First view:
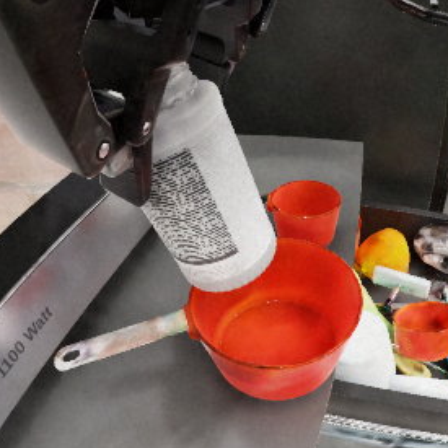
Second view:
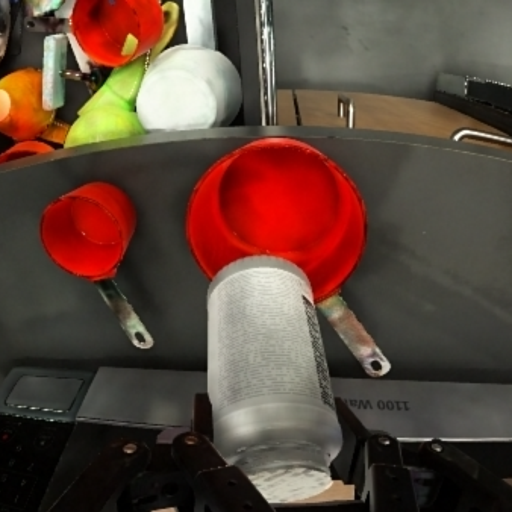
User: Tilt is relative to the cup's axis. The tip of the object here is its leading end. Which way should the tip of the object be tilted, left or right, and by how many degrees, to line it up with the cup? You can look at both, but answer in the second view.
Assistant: Right, 9 degrees
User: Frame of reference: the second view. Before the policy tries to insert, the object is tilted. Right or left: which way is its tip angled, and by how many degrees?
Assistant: Left, 9 degrees
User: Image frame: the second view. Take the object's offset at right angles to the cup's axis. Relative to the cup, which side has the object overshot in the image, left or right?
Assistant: Left
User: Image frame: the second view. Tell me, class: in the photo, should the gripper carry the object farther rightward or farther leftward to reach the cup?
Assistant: It should carry it farther rightward.
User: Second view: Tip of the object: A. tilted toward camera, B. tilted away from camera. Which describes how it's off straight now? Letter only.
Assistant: A
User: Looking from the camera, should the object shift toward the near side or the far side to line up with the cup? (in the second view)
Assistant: Near side
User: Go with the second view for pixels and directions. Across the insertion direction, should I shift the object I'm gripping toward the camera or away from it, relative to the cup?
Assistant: I should shift it toward the camera.
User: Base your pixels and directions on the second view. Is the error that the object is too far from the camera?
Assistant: Yes
